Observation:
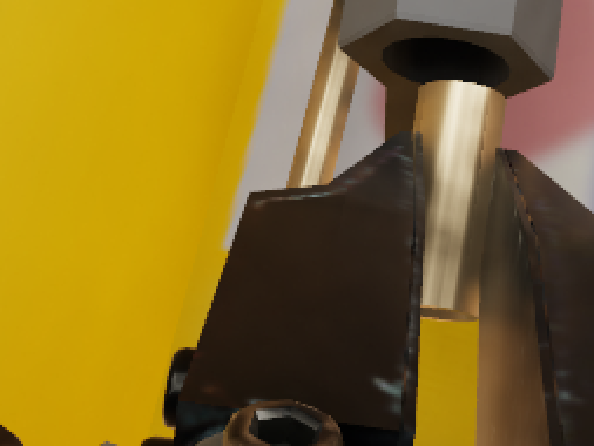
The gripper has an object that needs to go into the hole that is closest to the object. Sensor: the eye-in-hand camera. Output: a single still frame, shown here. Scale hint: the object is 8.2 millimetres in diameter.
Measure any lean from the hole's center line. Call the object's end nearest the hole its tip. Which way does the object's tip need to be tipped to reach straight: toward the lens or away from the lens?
Away from the lens, by 3°.
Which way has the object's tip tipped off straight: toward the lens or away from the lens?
Toward the lens, by 3°.
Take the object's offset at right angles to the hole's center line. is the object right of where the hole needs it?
yes
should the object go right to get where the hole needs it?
no
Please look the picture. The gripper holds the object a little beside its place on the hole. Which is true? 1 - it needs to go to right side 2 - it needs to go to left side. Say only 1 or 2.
2
